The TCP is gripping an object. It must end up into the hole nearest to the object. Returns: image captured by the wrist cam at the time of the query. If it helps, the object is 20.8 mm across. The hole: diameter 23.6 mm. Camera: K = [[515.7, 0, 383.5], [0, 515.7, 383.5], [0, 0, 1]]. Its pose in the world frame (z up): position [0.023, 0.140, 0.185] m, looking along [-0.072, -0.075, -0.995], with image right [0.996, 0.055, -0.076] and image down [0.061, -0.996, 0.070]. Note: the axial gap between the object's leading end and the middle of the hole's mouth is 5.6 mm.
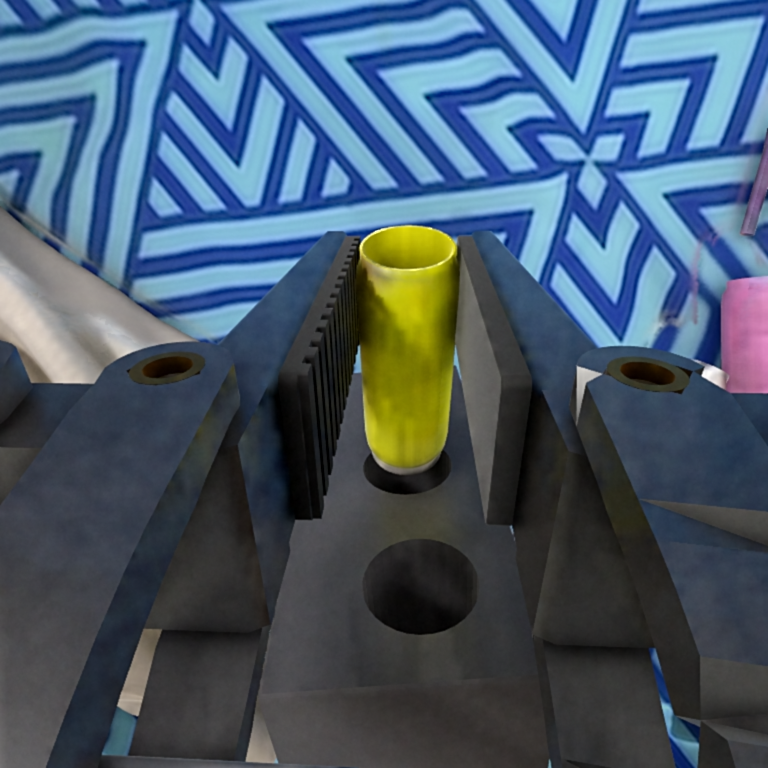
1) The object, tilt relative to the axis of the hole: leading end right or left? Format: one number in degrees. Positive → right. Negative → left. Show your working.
Leading end at (406, 447)
50 mm back along its center line: (407, 280)
If it were straight, that would be at (394, 258)
The difference has a component of 11.4 px right
At about 4.83 px/mm, that's 11.4 / 4.83 = 2.4 mm
Its tail end leans asin(2.4 / 50) = 3° that way, so its leading end points left
Final answer: -3

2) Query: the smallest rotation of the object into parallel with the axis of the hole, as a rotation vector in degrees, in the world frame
[-13, -3, 3]

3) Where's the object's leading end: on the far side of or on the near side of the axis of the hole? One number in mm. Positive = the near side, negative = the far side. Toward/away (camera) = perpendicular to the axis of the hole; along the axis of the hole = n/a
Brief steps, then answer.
Leading end at (406, 447), hole at (407, 465)
Gap along the axis ≈ 5.6 mm
Pushed straight in, it lands at (407, 464)
Its miss has a component of 0.6 px to the far side
Scale that way ≈ 2.31 px/mm
Offset = 0.6 / 2.31 = 0.3 mm
Final answer: -0.3

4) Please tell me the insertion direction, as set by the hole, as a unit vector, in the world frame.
[0.09, -0.90, -0.42]

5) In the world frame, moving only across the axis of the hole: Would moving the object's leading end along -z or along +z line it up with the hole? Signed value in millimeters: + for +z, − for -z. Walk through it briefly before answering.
Move right ≈ 0.0 mm, along [0.99, 0.12, -0.05]
Move to the far side ≈ -0.3 mm, along [-0.09, 0.41, -0.91]
z: 0.0 × -0.05 + -0.3 × -0.91 = 0.3 mm
Final answer: 0.3

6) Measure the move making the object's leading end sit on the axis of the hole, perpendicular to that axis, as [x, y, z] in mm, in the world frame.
[0.0, -0.1, 0.2]

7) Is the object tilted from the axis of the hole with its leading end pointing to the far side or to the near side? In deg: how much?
14 degrees to the far side

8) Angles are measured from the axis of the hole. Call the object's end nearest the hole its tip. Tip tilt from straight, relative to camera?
14° away from the camera.
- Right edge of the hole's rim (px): (451, 462)
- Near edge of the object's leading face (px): (407, 475)
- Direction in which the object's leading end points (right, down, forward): [0.02, 0.74, 0.67]
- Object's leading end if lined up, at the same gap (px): (406, 447)
